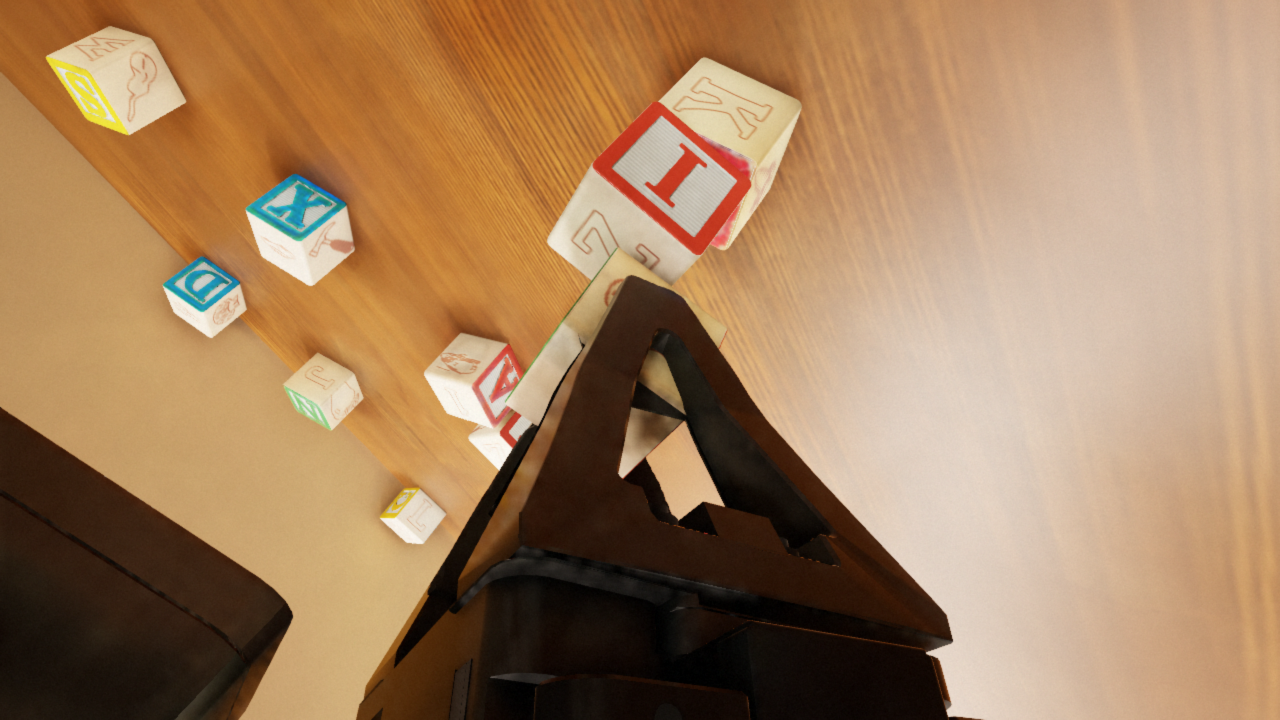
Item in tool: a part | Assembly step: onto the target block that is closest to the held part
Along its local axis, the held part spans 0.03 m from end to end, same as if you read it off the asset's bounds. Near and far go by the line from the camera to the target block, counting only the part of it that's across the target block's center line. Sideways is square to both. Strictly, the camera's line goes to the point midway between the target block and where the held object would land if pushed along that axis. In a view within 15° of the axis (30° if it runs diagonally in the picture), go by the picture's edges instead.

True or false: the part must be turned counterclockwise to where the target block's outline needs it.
False
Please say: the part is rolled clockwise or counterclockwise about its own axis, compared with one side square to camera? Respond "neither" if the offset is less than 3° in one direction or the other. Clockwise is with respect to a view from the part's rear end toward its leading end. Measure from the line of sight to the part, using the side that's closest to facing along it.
clockwise
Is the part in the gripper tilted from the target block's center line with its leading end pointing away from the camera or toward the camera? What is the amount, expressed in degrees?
14° away
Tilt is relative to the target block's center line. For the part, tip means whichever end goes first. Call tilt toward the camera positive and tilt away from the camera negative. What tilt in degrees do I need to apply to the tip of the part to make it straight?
+14°
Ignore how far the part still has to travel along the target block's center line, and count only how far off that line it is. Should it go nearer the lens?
Yes
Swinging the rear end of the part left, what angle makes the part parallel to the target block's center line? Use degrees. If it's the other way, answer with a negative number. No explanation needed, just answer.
3
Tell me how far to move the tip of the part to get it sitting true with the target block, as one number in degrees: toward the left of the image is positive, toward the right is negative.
-3°
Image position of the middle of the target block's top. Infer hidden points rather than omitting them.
[616, 249]
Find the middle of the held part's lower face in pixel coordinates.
[641, 325]
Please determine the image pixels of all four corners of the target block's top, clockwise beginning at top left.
[589, 165], [699, 257], [638, 321], [543, 243]
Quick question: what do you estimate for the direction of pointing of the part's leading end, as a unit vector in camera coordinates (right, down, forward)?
[0.33, -0.59, 0.74]
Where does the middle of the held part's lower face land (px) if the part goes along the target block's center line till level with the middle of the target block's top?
[653, 309]
